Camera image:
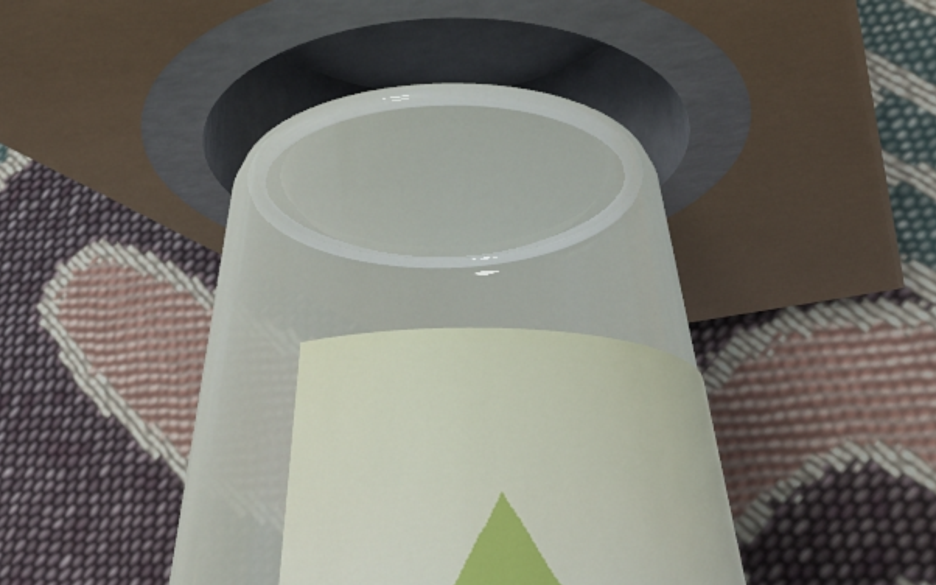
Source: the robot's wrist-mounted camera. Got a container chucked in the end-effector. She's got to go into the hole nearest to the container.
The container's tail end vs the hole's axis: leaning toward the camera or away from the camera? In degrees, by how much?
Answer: 0°
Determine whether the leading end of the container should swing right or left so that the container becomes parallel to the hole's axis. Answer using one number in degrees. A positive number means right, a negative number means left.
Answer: +1
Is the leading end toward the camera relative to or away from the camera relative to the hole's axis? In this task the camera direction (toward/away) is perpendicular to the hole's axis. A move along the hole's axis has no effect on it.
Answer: Away
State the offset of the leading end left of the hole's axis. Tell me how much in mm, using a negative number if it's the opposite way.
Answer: +1.2
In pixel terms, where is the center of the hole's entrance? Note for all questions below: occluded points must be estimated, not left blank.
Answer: [446, 162]
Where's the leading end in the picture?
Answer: [437, 183]
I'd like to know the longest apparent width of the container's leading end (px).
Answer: 397
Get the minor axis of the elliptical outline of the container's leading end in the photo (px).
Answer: 185
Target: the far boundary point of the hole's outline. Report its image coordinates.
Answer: [447, 252]
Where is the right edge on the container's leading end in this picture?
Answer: [634, 175]
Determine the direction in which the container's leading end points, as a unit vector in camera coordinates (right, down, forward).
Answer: [-0.04, -0.94, 0.33]
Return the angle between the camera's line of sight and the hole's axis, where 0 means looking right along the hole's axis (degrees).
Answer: 62
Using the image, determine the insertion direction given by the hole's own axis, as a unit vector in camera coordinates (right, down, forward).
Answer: [-0.02, -0.95, 0.32]
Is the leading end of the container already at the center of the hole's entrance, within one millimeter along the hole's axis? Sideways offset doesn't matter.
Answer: Yes
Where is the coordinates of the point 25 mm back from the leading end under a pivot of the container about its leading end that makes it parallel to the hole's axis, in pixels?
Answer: [441, 360]
